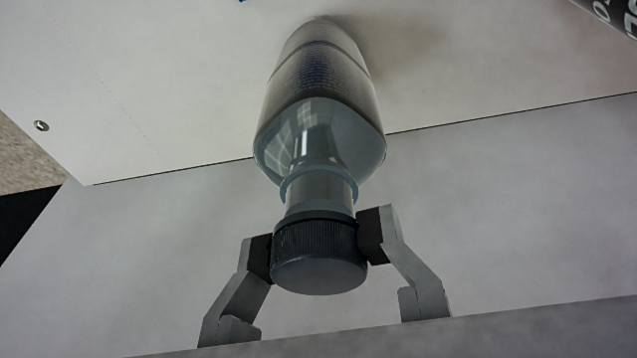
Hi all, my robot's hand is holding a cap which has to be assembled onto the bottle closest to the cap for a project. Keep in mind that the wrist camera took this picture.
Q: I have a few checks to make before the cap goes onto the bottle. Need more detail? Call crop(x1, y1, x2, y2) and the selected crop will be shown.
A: crop(250, 140, 390, 280)
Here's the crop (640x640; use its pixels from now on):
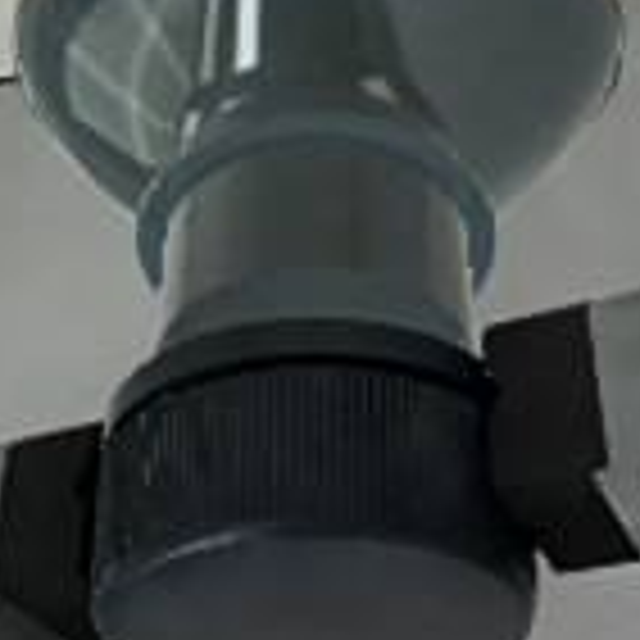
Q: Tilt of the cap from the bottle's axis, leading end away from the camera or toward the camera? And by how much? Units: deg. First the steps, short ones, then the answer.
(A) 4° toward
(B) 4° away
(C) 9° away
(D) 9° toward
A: Leading end at [315, 436]
10 mm back along its center line: [315, 535]
If it were straight, that would be at [315, 531]
The difference has a component of 4.4 px away from the camera
At about 5.91 px/mm, that's 4.4 / 5.91 = 0.7 mm
Its rear end leans asin(0.7 / 10) = 4° that way, so its leading end points toward the camera
Answer: A
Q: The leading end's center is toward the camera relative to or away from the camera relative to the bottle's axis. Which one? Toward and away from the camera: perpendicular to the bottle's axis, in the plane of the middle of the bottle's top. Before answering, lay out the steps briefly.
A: Leading end at [315, 436], bottle at [315, 373]
Gap along the axis ≈ 11.0 mm
Pushed straight on, it lands at [315, 342]
Its miss has a component of 30.9 px toward the camera
Scale that way ≈ 6.12 px/mm
Offset = 30.9 / 6.12 = 5.0 mm
Answer: Toward
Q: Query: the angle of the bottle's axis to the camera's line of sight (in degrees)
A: 53
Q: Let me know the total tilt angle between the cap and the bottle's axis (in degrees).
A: 4
